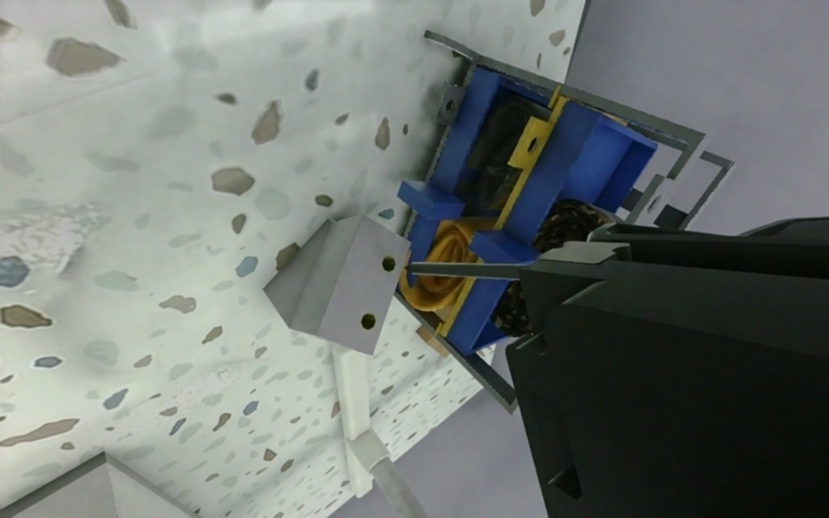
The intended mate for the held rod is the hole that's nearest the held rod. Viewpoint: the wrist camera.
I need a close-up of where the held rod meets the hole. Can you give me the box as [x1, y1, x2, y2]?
[370, 220, 470, 320]
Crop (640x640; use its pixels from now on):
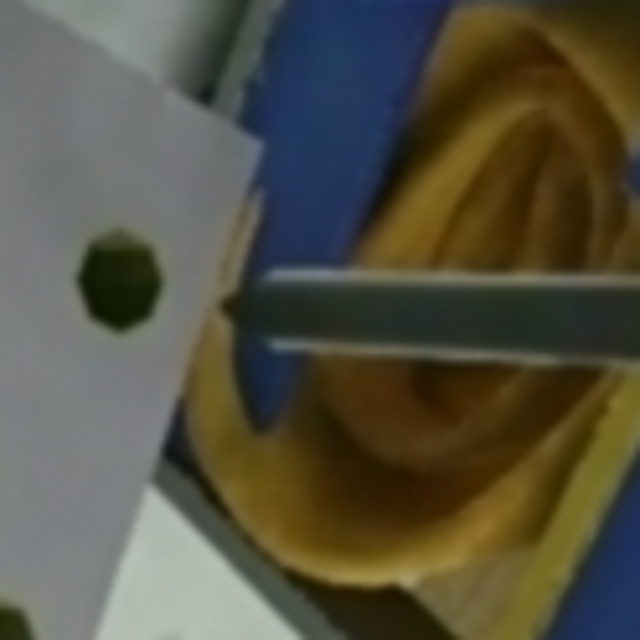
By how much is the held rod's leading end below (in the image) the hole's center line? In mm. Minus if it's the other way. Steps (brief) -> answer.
Leading end at (226, 307), hole at (120, 281)
Gap along the axis ≈ 12.6 mm
Pushed straight in, it lands at (148, 311)
Its miss has a component of 32.3 px toward the bottom of the picture
Scale that way ≈ 10.83 px/mm
Offset = 32.3 / 10.83 = 3.0 mm
So: 3.0
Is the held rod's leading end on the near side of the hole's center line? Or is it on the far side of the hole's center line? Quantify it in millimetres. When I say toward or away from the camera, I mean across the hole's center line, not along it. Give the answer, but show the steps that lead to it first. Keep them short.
Leading end at (226, 307), hole at (120, 281)
Gap along the axis ≈ 12.6 mm
Pushed straight in, it lands at (148, 311)
Its miss has a component of 25.5 px to the far side
Scale that way ≈ 9.0 px/mm
Offset = 25.5 / 9.0 = 2.8 mm
So: far side, 2.8 mm
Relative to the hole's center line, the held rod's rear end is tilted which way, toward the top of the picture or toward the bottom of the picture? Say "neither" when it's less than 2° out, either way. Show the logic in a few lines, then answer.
Leading end at (226, 307)
30 mm back along its center line: (451, 315)
If it were straight, that would be at (444, 294)
The difference has a component of 21.4 px toward the bottom of the picture
At about 12.66 px/mm, that's 21.4 / 12.66 = 1.7 mm
Its rear end leans asin(1.7 / 30) = 3° that way, so its leading end points toward the top of the picture
So: down
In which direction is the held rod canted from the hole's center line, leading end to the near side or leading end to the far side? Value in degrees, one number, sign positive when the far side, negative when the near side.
-1
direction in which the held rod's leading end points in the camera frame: [-0.62, 0.00, 0.79]
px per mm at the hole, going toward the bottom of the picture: 10.9
